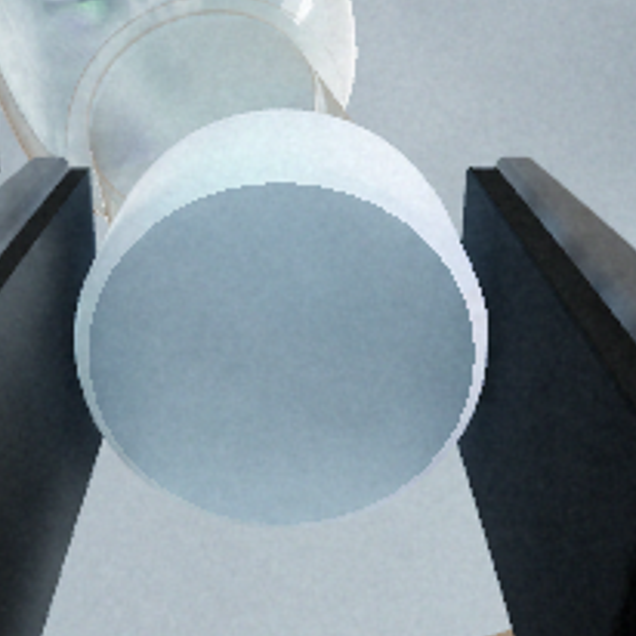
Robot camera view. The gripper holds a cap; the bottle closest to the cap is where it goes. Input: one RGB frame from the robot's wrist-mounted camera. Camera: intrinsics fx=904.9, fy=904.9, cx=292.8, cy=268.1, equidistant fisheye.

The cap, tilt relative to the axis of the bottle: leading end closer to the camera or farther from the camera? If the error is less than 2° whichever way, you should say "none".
Farther
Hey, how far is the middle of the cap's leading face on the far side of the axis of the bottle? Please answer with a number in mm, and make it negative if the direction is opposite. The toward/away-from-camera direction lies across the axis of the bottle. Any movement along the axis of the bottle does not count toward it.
0.3
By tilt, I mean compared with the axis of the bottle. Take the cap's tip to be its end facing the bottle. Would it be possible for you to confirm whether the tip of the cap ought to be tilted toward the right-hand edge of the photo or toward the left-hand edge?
It ought to be tilted toward the left-hand edge.
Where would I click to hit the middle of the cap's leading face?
(282, 279)
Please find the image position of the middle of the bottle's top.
(246, 207)
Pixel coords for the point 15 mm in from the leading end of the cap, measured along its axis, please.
(281, 342)
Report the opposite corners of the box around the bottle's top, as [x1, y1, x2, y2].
[110, 84, 374, 313]
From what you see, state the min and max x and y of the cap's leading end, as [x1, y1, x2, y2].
[111, 109, 454, 425]
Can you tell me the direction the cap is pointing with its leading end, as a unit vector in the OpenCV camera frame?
[0.00, -0.38, 0.93]
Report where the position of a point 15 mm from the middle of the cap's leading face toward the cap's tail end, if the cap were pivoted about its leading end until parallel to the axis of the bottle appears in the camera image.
(327, 373)
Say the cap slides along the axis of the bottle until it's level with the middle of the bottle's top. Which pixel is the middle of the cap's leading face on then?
(249, 208)
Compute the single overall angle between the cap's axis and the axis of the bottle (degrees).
23
